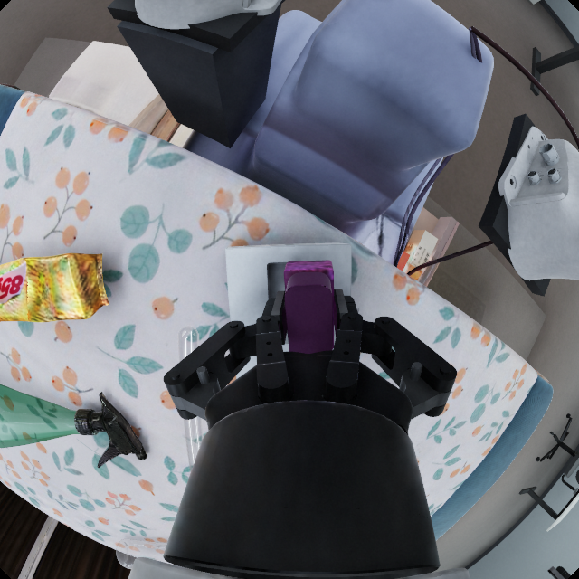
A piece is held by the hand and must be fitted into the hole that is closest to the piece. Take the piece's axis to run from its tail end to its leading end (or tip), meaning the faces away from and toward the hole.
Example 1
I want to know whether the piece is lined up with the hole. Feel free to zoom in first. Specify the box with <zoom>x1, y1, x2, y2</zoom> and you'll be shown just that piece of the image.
<zoom>190, 200, 380, 390</zoom>
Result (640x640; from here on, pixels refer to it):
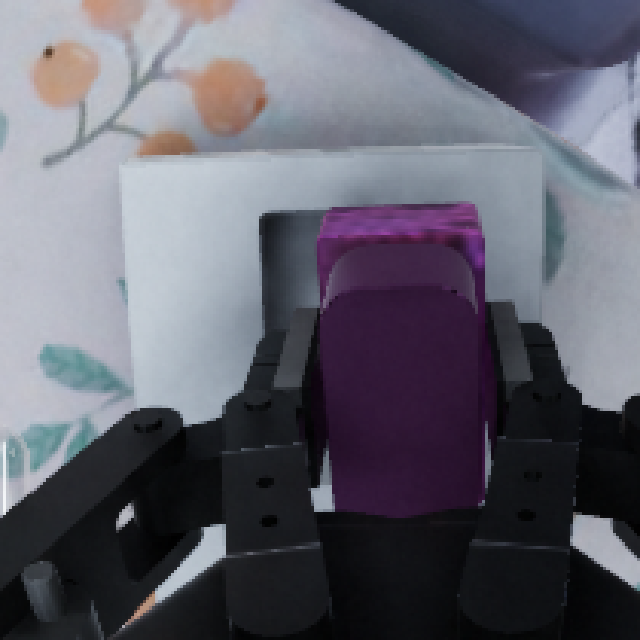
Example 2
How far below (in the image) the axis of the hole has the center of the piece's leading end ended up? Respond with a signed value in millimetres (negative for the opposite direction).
-4.3
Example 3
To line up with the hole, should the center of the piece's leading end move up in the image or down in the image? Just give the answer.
Down
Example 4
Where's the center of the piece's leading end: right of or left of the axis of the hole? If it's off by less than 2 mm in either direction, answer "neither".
Right
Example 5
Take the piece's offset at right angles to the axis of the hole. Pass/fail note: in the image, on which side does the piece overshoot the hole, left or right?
Right
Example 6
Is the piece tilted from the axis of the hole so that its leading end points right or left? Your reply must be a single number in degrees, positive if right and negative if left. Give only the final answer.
13
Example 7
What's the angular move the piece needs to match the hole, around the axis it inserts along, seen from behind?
3 degrees clockwise
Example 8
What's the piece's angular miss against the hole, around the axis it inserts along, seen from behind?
3 degrees counterclockwise
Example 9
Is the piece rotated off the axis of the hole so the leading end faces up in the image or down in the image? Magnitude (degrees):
Up, 12°
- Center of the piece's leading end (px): (407, 341)
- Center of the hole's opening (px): (340, 351)
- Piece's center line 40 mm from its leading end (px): (404, 434)
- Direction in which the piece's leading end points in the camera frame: [0.08, -0.39, 0.92]
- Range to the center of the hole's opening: 21.6 cm
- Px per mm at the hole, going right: 4.3
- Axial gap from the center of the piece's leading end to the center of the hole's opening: 10.4 mm
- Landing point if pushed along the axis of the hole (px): (397, 331)
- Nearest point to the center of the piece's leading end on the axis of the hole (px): (347, 362)
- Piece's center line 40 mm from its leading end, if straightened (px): (454, 392)
